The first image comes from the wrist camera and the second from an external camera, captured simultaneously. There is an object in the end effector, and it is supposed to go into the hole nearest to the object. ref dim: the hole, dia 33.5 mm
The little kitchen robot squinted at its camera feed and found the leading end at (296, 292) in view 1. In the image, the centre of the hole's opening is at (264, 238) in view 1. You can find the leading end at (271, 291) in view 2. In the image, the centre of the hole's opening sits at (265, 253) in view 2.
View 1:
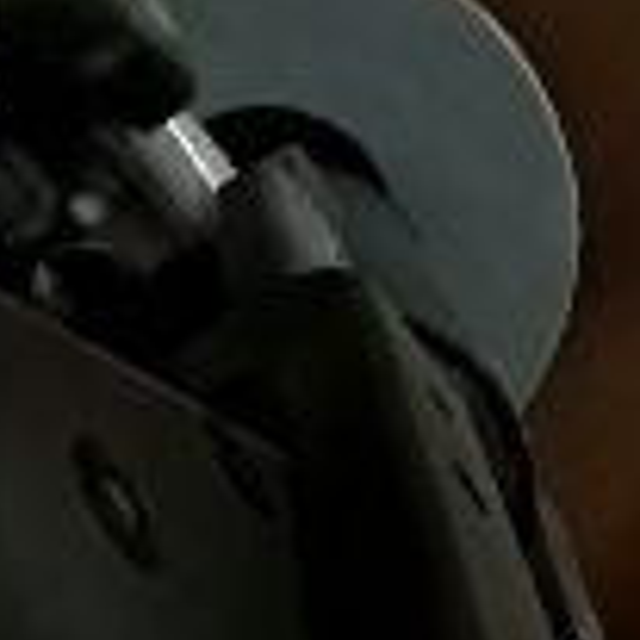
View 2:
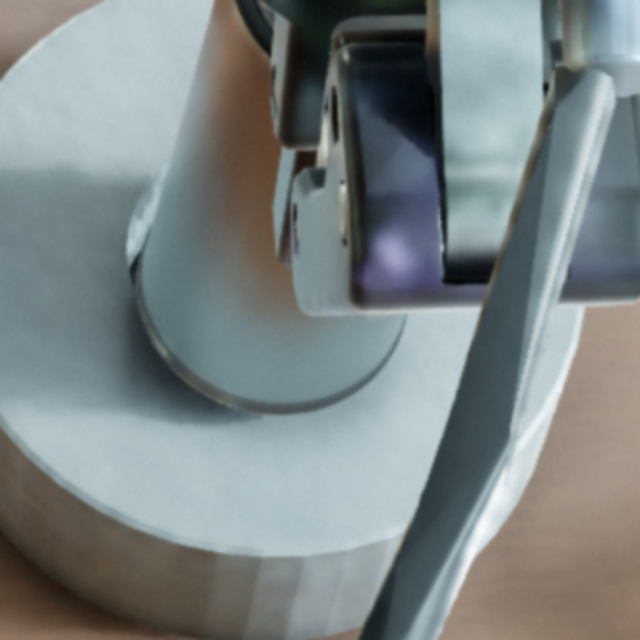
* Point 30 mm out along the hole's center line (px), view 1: (258, 296)
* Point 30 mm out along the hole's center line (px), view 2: (287, 142)
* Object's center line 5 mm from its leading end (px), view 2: (277, 273)
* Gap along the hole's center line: 0.43 cm
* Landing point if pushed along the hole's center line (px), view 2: (268, 306)
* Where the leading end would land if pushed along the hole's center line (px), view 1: (296, 284)

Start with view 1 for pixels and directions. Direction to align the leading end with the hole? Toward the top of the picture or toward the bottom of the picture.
Up

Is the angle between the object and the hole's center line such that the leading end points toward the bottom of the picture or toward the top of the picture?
Down

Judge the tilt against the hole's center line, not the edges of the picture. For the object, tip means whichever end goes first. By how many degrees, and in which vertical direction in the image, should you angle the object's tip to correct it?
1.8° up

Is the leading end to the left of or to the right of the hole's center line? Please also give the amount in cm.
0.40 cm right

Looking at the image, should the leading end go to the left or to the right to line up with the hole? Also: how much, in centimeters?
0.40 cm left

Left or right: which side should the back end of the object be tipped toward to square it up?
Left

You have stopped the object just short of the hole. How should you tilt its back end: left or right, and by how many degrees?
Left, 2.6°
